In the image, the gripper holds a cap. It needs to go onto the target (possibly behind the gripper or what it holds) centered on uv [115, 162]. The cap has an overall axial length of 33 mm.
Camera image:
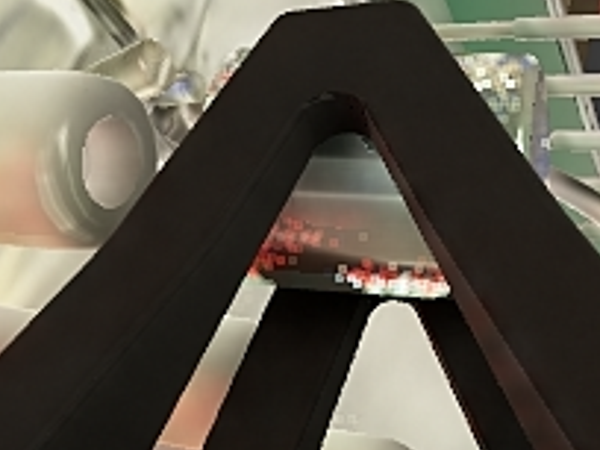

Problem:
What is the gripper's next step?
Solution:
Tilt the cap's back end 13° towards the camera, pivoting on its leading end. Move the cap 0.55 cm towards the camera. Then guide it straight on.
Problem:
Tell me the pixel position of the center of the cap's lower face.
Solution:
[241, 165]
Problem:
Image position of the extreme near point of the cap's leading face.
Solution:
[196, 163]
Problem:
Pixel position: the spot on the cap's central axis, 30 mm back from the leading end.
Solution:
[516, 178]
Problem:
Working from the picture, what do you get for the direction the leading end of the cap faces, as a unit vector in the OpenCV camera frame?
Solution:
[-0.98, -0.04, 0.20]
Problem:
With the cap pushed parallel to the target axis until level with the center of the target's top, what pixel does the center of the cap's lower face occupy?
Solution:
[146, 161]
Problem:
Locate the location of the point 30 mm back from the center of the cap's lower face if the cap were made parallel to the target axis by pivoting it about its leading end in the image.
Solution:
[501, 177]
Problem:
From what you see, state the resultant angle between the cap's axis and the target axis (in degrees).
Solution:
13°
